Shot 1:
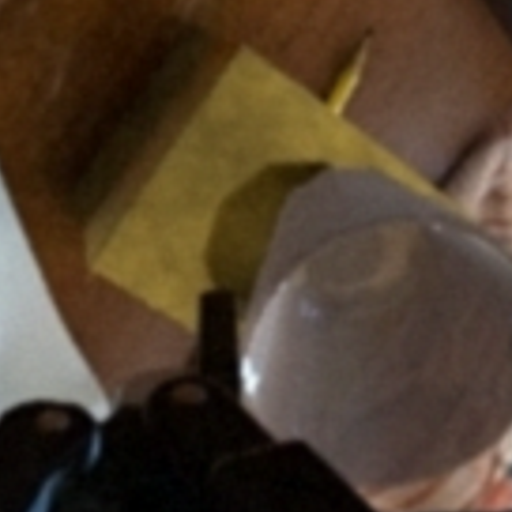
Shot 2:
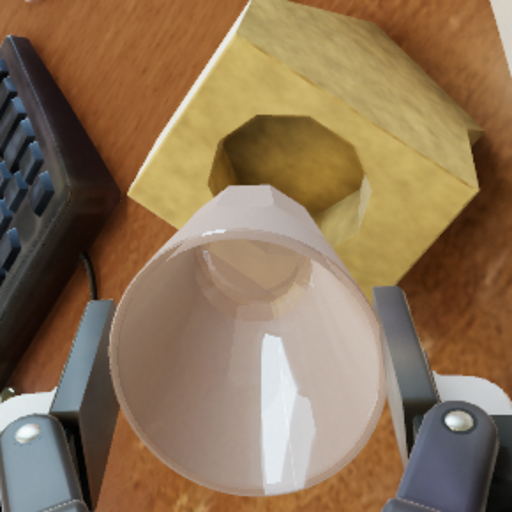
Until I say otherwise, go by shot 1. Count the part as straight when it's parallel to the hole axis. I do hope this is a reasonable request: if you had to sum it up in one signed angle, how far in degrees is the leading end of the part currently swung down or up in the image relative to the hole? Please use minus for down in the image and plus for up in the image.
+9°
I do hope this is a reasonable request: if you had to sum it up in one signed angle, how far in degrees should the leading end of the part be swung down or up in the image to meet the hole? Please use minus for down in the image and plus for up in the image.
-9°
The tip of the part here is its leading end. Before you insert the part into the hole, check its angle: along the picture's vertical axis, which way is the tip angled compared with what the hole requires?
Up
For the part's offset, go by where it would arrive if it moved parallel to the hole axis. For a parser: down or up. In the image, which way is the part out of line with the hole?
up
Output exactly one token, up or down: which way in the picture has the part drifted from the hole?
up
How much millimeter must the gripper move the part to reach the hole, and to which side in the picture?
8.1 mm to the left
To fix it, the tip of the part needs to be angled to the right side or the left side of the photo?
It needs to be angled to the left side.
